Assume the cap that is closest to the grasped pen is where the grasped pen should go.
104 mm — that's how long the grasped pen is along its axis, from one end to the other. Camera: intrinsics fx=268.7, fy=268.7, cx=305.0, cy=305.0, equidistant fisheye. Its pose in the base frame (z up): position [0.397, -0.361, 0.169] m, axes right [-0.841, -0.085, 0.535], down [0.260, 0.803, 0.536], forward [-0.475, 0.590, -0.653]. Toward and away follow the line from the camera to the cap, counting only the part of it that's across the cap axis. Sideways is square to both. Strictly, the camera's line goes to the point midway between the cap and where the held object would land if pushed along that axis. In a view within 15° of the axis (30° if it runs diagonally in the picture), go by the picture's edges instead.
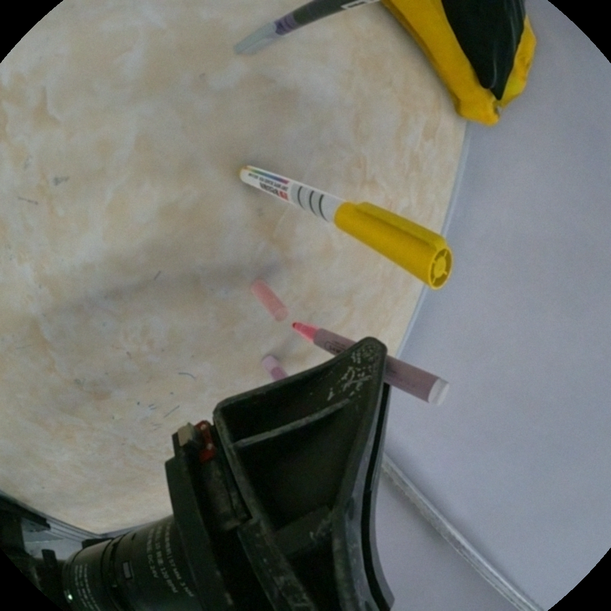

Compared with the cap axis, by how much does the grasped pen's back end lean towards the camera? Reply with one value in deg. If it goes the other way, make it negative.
11
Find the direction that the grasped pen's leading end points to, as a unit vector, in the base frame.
[0.12, 0.29, -0.95]
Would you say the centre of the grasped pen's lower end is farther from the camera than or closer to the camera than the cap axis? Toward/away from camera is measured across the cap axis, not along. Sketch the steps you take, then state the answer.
Leading end at (292, 324), cap at (281, 315)
Gap along the axis ≈ 15.9 mm
Pushed straight in, it lands at (281, 310)
Its miss has a component of 3.8 px closer to the camera
Scale that way ≈ 0.98 px/mm
Offset = 3.8 / 0.98 = 3.9 mm
Final answer: Closer
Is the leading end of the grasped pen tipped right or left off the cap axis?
Left
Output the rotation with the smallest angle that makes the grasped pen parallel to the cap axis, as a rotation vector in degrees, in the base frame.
[-17, 7, 0]
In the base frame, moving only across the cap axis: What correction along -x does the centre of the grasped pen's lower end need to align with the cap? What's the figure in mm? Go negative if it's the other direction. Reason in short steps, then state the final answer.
Move right ≈ -1.7 mm, along [-0.84, -0.54, 0.00]
Move farther from the camera ≈ 3.9 mm, along [-0.54, 0.84, 0.00]
x: -1.7 × -0.84 + 3.9 × -0.54 = -0.7 mm
Final answer: 0.7
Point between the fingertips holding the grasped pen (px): (392, 363)
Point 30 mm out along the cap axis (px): (304, 341)
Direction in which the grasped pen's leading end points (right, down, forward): [-0.63, -0.24, 0.74]
